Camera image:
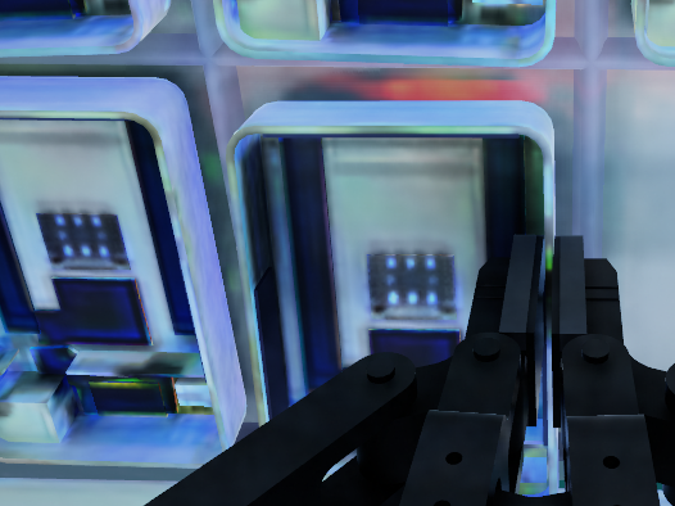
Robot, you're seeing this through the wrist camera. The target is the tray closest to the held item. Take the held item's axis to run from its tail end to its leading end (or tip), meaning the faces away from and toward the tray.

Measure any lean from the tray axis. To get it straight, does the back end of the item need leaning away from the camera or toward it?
Away from the camera
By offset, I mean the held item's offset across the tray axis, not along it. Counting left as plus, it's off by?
-1.1 mm
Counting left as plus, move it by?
1.1 mm
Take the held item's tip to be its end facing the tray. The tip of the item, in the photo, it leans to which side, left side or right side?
right
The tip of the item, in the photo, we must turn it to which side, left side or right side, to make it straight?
left
